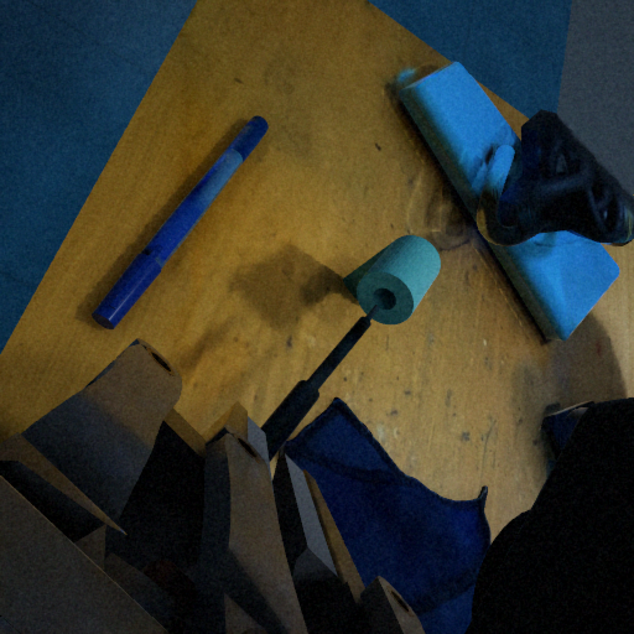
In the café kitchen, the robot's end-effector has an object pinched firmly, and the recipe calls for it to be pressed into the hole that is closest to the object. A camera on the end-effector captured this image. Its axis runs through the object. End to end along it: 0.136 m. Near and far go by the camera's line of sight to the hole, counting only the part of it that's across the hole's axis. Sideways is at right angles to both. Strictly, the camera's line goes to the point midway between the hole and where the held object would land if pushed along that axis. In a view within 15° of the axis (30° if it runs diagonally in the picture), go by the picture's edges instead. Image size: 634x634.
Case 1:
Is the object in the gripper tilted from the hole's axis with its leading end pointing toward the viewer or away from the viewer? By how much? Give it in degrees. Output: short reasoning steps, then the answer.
If it were straight, the object would be seen about 38° from end-on
It's seen about 47° from end-on
Its rear end leans 47 - 38 = 9° away from the viewer, so its leading end points toward the viewer
Answer: Toward, 9°

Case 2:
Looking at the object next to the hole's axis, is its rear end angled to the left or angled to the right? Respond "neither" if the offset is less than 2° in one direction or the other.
neither

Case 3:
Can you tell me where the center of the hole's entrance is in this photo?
[384, 298]

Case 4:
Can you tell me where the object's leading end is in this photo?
[377, 307]

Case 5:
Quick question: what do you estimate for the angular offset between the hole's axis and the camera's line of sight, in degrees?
37°

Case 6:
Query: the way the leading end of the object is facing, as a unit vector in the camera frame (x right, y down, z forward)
[0.53, -0.58, 0.62]

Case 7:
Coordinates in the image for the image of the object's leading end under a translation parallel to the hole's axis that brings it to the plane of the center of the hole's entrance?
[383, 298]

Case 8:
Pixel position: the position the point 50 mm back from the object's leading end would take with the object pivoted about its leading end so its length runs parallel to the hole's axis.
[315, 388]
